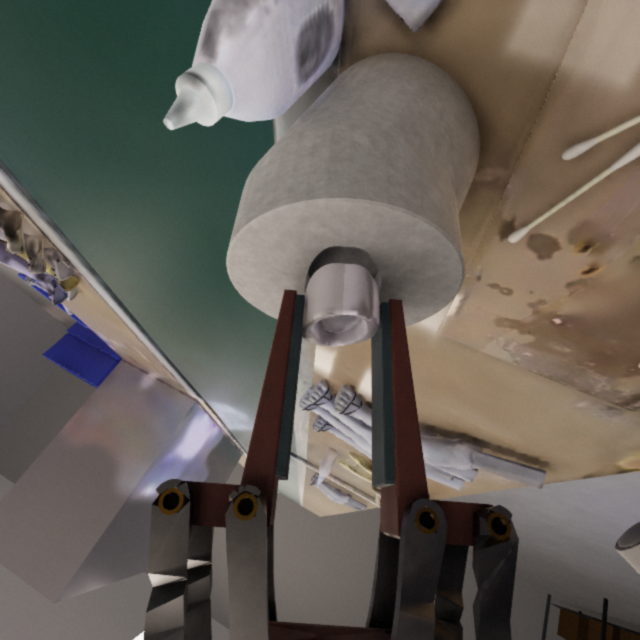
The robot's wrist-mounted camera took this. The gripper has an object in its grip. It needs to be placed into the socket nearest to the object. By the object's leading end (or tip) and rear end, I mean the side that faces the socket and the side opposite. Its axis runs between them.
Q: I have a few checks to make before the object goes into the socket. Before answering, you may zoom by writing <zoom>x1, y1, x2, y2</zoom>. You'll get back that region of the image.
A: <zoom>250, 200, 410, 360</zoom>
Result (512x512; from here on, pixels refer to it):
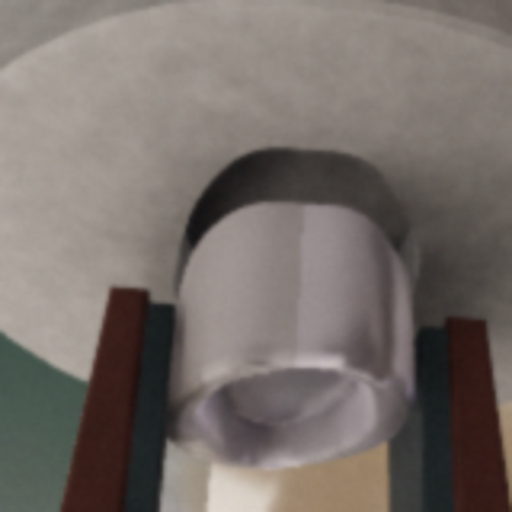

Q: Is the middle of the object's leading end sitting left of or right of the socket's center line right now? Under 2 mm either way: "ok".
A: ok

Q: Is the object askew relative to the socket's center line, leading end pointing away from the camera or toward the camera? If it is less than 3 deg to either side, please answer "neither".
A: Toward

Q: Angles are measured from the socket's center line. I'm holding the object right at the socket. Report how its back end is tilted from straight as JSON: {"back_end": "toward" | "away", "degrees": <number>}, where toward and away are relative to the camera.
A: {"back_end": "away", "degrees": 6}

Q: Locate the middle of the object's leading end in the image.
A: [291, 302]

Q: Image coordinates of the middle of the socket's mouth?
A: [294, 277]

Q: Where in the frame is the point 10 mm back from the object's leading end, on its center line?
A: [287, 380]

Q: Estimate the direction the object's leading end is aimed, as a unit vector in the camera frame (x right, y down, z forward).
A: [0.07, -0.93, 0.36]

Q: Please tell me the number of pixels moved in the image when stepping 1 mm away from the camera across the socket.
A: 4.4

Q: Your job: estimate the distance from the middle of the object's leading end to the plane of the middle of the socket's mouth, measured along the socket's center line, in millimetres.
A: 3.7 mm

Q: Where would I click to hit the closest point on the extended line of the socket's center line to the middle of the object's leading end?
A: [292, 303]

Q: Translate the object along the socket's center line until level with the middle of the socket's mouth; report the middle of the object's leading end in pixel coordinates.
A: [293, 276]
